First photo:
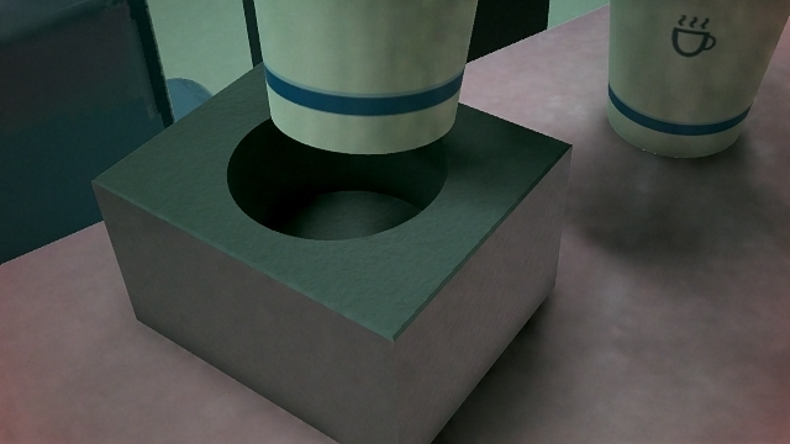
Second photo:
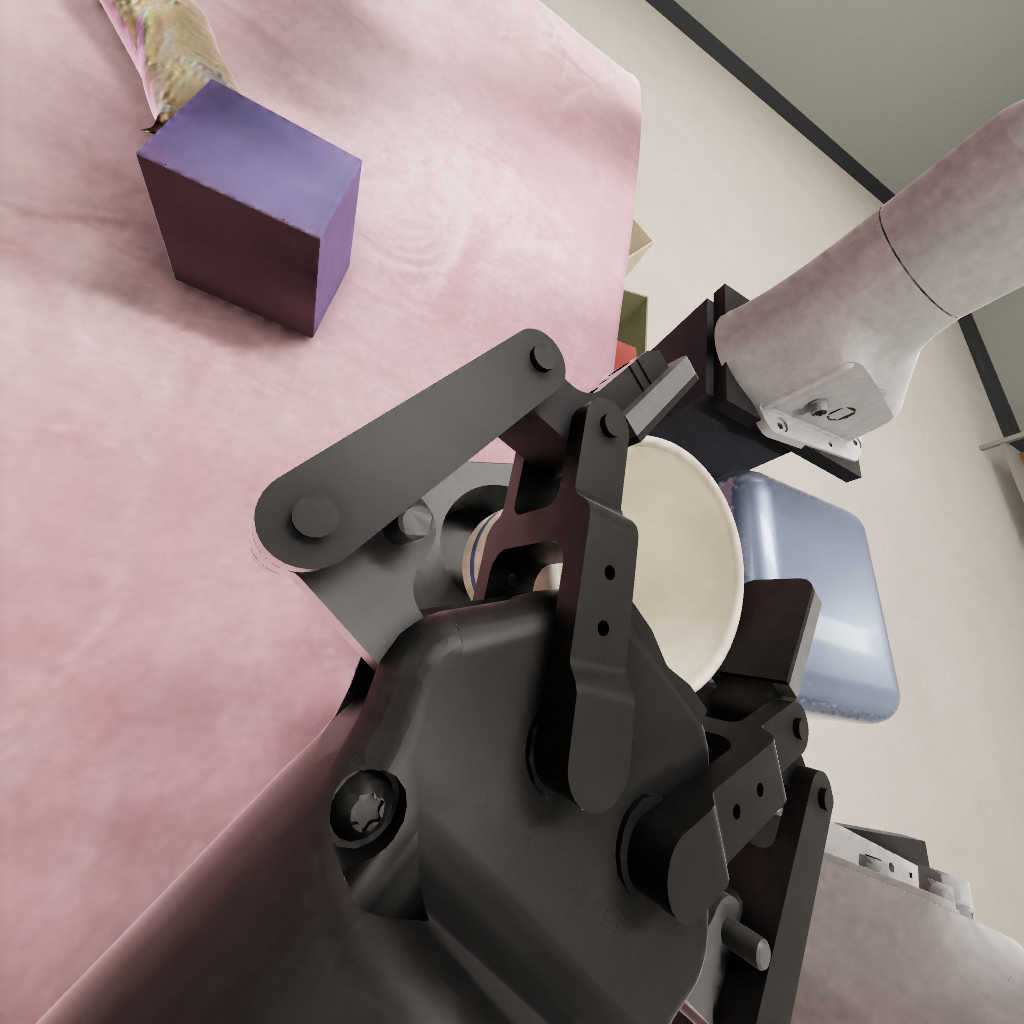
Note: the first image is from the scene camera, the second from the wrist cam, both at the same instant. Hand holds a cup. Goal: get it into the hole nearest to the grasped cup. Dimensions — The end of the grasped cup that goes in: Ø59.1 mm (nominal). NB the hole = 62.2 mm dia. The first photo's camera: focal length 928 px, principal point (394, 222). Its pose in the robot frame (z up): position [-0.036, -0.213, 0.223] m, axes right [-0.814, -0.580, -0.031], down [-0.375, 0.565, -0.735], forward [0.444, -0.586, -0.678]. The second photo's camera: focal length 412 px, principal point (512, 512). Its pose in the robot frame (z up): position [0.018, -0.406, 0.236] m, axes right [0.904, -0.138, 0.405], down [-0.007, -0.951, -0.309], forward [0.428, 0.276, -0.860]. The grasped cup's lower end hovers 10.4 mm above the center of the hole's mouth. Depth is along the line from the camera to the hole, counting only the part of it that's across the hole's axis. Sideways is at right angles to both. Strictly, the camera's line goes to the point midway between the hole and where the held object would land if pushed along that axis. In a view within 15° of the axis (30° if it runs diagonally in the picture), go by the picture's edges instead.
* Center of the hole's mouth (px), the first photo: (338, 163)
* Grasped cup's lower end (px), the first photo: (363, 112)
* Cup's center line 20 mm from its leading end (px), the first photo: (364, 44)
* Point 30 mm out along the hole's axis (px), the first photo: (329, 73)
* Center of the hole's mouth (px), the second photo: (503, 545)
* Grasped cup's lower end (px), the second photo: (515, 566)
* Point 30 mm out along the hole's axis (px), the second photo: (531, 527)
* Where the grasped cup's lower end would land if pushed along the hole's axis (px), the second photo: (506, 570)
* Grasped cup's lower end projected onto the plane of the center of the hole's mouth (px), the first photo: (365, 141)
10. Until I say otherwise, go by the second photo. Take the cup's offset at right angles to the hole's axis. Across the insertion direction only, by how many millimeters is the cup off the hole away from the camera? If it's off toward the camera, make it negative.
-5 mm
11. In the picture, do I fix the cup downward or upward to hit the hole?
Fix it upward in the picture.
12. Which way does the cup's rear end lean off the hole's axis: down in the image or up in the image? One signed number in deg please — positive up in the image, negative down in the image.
-11
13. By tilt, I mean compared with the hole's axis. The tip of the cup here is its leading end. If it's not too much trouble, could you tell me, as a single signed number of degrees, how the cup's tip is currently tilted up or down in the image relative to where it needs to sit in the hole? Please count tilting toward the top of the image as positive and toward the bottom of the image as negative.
+11°
